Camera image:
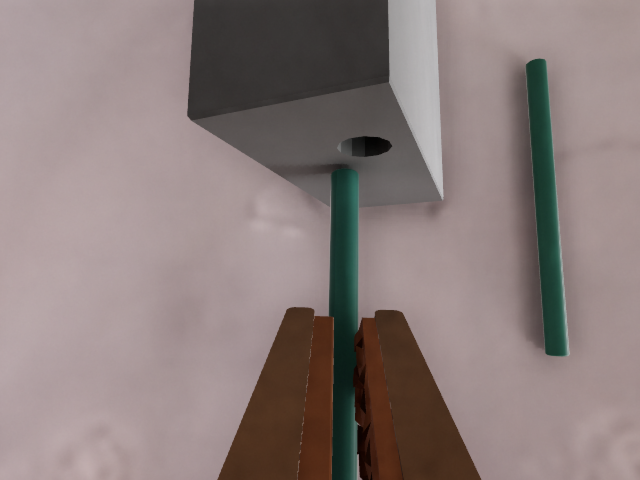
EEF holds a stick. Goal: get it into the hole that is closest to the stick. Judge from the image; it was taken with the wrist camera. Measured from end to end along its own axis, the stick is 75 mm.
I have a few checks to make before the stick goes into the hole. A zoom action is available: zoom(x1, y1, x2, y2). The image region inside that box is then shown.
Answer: zoom(230, 120, 480, 370)
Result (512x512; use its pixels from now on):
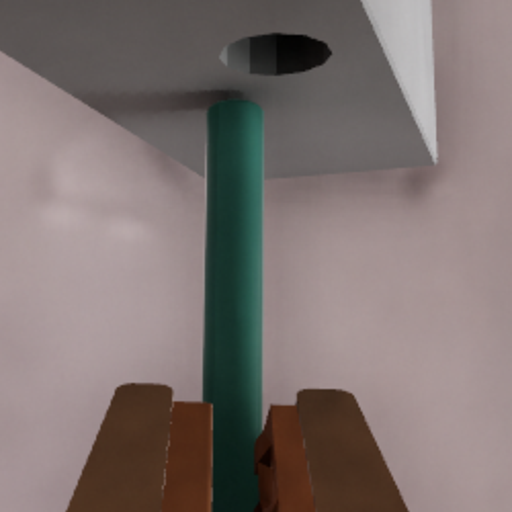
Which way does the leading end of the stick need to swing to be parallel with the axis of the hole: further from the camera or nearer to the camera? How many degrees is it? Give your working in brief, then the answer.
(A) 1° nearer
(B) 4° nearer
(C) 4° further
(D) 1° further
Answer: If it were straight, the stick would be seen about 72° from end-on
It's seen about 68° from end-on
Its rear end leans 72 - 68 = 4° nearer to the camera, so its leading end points further from the camera
Final answer: B
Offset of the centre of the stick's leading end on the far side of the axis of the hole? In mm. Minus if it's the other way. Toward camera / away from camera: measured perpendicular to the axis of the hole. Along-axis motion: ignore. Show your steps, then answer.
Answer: Leading end at (235, 108), hole at (275, 55)
Gap along the axis ≈ 1.1 mm
Pushed straight in, it lands at (235, 96)
Its miss has a component of 40.0 px further from the camera
Scale that way ≈ 4.24 px/mm
Offset = 40.0 / 4.24 = 9.4 mm
Final answer: 9.4
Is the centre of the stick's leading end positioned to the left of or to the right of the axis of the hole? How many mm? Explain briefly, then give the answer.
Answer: Leading end at (235, 108), hole at (275, 55)
Gap along the axis ≈ 1.1 mm
Pushed straight in, it lands at (235, 96)
Its miss has a component of 39.9 px to the left
Scale that way ≈ 12.17 px/mm
Offset = 39.9 / 12.17 = 3.3 mm
Final answer: left, 3.3 mm
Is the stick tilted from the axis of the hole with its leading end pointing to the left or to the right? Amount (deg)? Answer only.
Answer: right, 1°
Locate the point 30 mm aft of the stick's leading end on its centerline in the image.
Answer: (231, 460)
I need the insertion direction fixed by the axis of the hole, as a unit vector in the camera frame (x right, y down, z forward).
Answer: [0.01, -0.99, 0.16]
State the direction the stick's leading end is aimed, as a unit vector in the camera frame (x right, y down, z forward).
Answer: [0.02, -0.98, 0.22]
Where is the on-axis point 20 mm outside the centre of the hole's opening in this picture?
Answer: (277, 315)
